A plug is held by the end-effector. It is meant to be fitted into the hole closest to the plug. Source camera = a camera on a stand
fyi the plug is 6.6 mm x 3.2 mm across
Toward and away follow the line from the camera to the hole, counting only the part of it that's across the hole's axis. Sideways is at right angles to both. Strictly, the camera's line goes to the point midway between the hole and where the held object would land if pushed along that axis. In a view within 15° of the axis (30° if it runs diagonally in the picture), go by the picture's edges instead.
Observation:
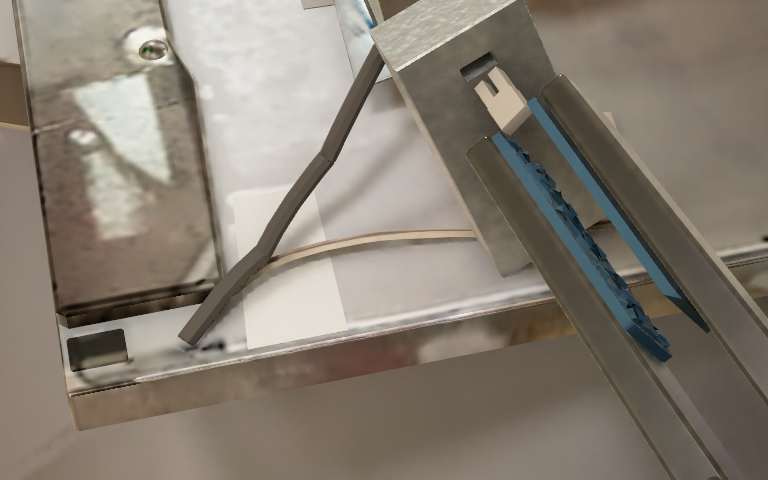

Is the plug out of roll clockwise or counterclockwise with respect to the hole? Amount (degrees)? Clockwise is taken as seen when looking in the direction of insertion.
22 degrees counterclockwise
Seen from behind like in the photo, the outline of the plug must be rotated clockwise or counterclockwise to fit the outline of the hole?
clockwise
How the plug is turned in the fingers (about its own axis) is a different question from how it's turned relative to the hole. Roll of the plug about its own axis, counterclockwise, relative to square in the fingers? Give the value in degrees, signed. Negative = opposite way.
8
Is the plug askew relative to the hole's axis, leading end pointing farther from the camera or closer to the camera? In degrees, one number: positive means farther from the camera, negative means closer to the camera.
1
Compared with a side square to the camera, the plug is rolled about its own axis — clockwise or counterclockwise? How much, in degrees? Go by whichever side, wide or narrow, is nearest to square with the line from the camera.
15 degrees counterclockwise
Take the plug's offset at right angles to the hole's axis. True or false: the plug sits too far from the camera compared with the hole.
True
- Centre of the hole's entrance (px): (479, 66)
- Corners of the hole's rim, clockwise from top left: (459, 69), (492, 49), (499, 62), (465, 83)
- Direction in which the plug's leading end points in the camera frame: [-0.38, -0.64, 0.67]
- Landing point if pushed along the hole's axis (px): (484, 73)
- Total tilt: 1 degree
